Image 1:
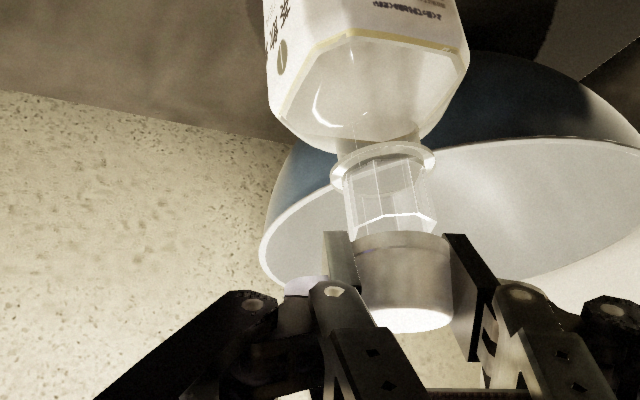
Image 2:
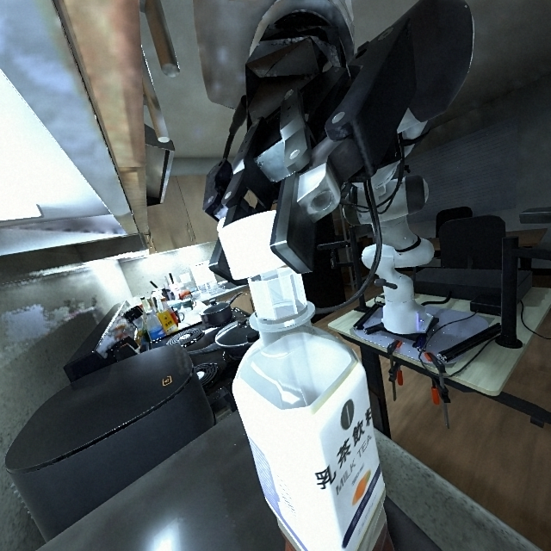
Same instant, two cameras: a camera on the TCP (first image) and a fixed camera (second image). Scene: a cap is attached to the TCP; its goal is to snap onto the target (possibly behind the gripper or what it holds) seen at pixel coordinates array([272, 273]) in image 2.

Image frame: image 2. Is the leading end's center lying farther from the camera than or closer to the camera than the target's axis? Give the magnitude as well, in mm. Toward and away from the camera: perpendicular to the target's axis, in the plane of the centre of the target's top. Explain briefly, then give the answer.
Image 2: leading end at [267, 267], target at [272, 273]
Image 1: leading end at [395, 250], target at [392, 232]
Let g be the gap along the axis, d the offset away from image 2's camera, and s the offset to the right in image 2
s ≈ -1.9 mm
In image 2 it looks 3.3 mm out along the axis: 0.98 g + 0.19 d = 3.3
In image 1 it looks 5.7 mm out along the axis: 0.93 g - 0.35 d - 0.15 s = 5.7
Solving: g = 4.2 mm, d = -4.3 mm
Answer: closer, 4.3 mm
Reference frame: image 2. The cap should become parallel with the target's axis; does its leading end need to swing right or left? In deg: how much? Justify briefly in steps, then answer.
Leading end at [267, 267]
20 mm back along its center line: [253, 224]
If it were straight, that would be at [256, 223]
The difference has a component of 3.7 px left
At about 2.28 px/mm, that's 3.7 / 2.28 = 1.6 mm
Its tail end leans asin(1.6 / 20) = 5° that way, so its leading end points right
Answer: left, 5°
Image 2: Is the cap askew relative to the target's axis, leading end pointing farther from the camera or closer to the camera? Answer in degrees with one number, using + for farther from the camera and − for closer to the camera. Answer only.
-3
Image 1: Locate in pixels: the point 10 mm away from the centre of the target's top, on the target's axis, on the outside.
[397, 263]
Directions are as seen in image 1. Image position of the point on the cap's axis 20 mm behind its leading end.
[399, 316]
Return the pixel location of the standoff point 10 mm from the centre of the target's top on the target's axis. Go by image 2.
[267, 253]
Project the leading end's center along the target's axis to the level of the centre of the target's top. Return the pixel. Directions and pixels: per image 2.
[269, 276]
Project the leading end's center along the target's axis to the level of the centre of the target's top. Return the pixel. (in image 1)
[393, 237]
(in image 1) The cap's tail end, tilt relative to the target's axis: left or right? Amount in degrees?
left, 6°
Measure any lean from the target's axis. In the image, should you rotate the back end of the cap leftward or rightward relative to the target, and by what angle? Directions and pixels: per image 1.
Rightward, 6°
